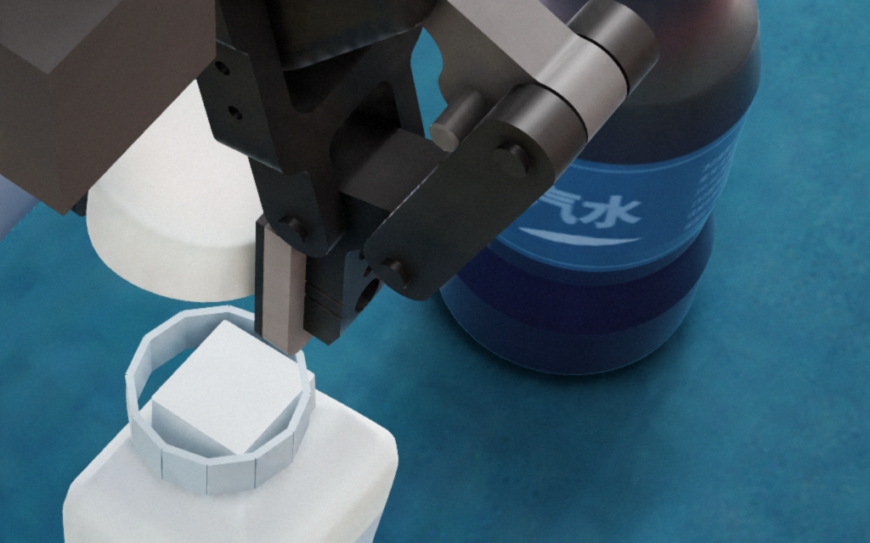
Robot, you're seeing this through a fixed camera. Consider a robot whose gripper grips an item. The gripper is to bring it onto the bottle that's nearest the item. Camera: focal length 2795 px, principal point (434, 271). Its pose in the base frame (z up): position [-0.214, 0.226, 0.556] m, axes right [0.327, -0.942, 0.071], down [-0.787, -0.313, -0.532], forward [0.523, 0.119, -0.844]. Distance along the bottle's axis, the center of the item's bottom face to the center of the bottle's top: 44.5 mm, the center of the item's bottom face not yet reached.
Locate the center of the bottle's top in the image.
(219, 383)
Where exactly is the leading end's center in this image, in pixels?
(199, 219)
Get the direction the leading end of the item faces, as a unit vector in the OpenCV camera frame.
[-0.18, 0.63, 0.76]
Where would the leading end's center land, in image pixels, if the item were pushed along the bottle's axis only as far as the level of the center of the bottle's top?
(199, 359)
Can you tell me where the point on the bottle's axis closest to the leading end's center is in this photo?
(221, 245)
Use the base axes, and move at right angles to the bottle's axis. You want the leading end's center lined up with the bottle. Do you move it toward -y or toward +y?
-y
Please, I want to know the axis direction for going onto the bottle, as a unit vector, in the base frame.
[0.00, 0.00, -1.00]
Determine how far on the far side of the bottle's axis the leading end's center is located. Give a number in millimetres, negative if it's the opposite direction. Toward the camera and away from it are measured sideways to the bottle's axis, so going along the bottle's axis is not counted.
5
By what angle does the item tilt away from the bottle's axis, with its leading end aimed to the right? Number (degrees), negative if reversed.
-6
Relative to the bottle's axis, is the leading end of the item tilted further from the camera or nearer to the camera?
Nearer
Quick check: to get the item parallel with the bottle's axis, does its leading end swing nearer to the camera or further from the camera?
Further
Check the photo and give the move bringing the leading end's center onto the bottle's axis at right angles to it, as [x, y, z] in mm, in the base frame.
[-3.3, -5.1, 0.0]
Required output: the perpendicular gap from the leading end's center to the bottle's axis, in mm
6 mm
